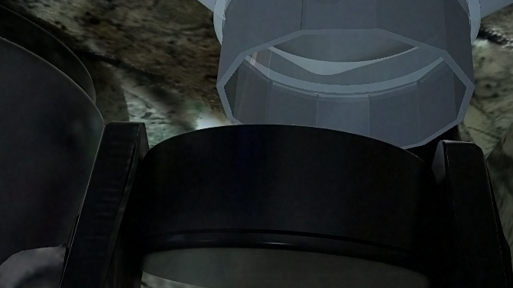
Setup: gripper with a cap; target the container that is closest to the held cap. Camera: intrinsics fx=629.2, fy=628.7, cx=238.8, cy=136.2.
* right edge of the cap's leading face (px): (435, 184)
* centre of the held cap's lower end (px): (287, 177)
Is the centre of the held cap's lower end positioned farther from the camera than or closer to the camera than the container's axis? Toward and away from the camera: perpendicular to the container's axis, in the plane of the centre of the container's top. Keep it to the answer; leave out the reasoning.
farther
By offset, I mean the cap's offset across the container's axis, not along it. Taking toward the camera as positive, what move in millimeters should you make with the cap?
2.5 mm
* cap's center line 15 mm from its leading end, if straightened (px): (282, 253)
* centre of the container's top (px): (341, 103)
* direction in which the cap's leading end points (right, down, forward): [0.08, -0.93, 0.35]
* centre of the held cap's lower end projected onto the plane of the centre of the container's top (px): (291, 108)
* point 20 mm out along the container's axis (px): (339, 198)
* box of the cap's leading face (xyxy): [143, 122, 435, 213]
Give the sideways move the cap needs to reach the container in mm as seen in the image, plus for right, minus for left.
+9.9 mm
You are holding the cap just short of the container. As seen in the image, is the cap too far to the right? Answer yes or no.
No
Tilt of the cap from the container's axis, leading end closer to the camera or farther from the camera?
closer
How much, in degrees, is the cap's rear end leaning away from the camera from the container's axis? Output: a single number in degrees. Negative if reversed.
+6
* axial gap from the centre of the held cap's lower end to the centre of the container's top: 15.4 mm
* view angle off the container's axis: 60 degrees
